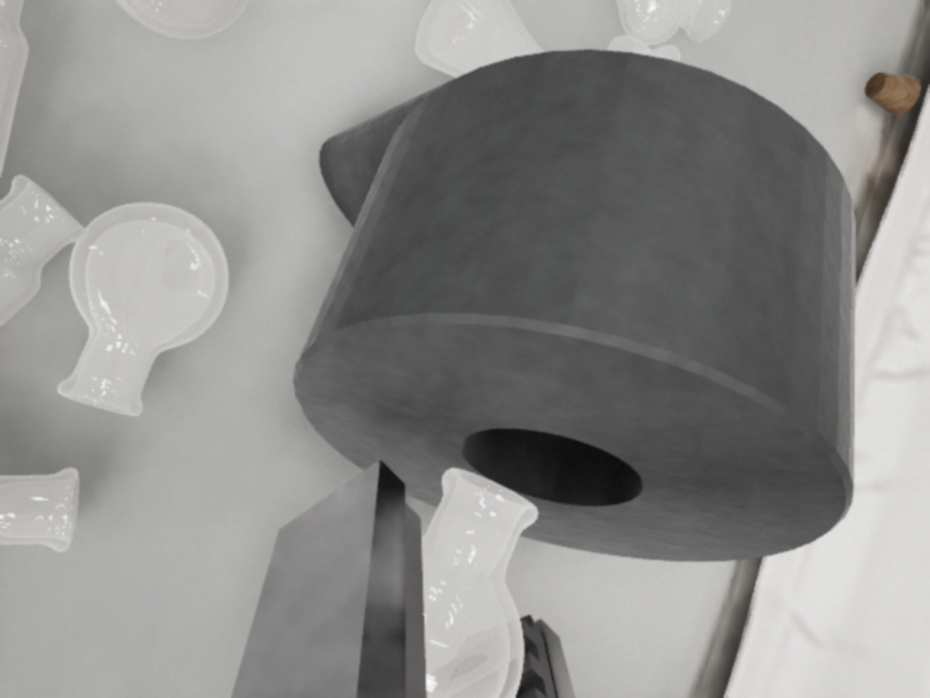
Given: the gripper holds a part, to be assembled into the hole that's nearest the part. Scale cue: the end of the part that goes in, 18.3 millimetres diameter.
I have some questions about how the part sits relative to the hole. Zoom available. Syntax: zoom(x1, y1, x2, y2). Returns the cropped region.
zoom(220, 238, 680, 698)
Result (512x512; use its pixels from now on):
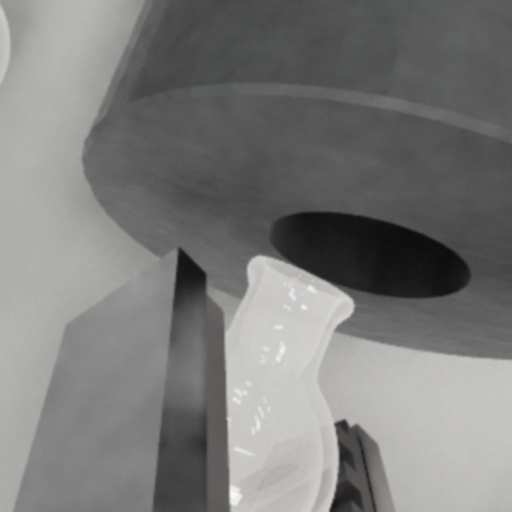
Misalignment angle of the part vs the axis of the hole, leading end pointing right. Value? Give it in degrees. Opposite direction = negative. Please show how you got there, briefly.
Leading end at [304, 277]
10 mm back along its center line: [257, 385]
If it were straight, that would be at [276, 390]
The difference has a component of 20.7 px left
At about 11.96 px/mm, that's 20.7 / 11.96 = 1.7 mm
Its tail end leans asin(1.7 / 10) = 10° that way, so its leading end points right
Answer: 10
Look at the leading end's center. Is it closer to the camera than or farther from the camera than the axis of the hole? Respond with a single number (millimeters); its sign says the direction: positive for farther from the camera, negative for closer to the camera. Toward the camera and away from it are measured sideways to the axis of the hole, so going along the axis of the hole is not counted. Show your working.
Leading end at [304, 277], hole at [366, 258]
Gap along the axis ≈ 5.6 mm
Pushed straight in, it lands at [319, 219]
Its miss has a component of 26.3 px closer to the camera
Scale that way ≈ 3.88 px/mm
Offset = 26.3 / 3.88 = 6.8 mm
Answer: -6.8
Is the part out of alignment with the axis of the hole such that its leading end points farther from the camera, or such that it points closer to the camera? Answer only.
Closer
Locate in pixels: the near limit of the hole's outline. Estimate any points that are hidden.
[379, 219]
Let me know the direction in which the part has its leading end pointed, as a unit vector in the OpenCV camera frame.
[0.41, -0.87, 0.27]
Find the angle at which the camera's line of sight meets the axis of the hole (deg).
70
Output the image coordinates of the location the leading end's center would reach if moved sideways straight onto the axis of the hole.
[354, 313]
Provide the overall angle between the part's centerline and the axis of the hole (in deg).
15
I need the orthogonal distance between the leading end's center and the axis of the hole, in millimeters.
8.5
